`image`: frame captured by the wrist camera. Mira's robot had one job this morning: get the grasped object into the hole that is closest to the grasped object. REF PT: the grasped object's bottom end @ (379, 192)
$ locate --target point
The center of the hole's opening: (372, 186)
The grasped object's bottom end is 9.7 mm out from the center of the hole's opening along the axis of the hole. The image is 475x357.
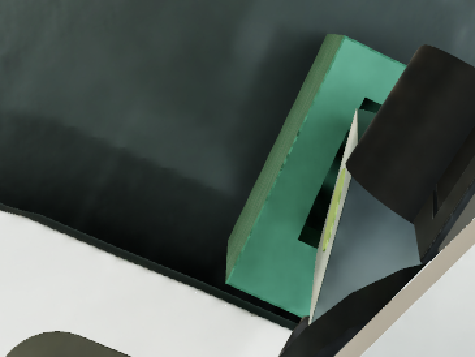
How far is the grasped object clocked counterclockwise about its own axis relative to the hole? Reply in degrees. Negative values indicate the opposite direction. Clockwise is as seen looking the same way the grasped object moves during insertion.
11
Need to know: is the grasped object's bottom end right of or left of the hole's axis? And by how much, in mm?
0 mm
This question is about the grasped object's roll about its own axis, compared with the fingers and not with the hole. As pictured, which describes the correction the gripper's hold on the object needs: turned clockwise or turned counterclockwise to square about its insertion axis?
It needs to be turned clockwise.
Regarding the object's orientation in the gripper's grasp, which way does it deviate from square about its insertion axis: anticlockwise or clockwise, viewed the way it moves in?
Anticlockwise
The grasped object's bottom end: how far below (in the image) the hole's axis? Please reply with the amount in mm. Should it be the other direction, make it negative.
-1
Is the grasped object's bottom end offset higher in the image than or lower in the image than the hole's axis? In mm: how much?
Higher, 1 mm
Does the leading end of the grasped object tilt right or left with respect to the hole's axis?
Right
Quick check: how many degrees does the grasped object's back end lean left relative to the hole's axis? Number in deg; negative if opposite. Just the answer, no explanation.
8
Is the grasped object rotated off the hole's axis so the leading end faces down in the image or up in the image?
Up
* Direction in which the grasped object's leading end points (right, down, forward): [0.01, -0.11, 0.99]
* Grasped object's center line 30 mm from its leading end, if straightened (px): (404, 222)
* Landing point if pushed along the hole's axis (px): (373, 184)
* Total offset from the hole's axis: 1 mm
